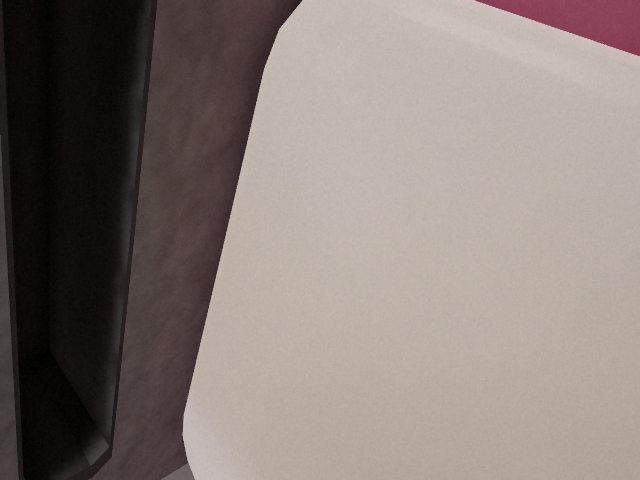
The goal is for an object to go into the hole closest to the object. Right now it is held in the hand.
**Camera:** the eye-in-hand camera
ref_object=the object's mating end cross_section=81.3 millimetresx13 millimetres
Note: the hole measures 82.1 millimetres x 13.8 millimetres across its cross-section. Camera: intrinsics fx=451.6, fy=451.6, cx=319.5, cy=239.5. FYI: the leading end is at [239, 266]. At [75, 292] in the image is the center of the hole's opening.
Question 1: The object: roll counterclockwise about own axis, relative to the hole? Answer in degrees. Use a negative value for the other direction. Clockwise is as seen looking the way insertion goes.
-0.6
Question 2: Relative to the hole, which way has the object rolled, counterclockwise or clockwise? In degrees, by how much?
0.6° clockwise
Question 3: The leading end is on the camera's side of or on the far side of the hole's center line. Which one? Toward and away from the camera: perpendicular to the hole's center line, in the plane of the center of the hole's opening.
Far side
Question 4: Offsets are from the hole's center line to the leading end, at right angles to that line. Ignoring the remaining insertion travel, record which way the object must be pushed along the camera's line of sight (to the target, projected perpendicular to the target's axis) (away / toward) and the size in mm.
Toward, 7.3 mm
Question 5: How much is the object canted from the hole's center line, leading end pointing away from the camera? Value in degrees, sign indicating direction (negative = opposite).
-0.8
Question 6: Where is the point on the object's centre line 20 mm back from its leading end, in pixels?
[335, 353]
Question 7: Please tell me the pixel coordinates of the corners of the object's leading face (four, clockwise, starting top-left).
[266, 15], [331, 31], [224, 403], [174, 430]
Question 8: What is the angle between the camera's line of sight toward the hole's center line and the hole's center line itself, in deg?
43.6
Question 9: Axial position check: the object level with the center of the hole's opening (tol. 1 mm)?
No
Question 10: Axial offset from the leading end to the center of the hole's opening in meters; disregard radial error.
0.0094 m
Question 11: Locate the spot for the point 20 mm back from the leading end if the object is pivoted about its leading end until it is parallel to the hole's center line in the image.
[335, 352]
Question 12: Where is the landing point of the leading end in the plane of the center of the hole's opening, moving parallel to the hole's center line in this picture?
[203, 234]
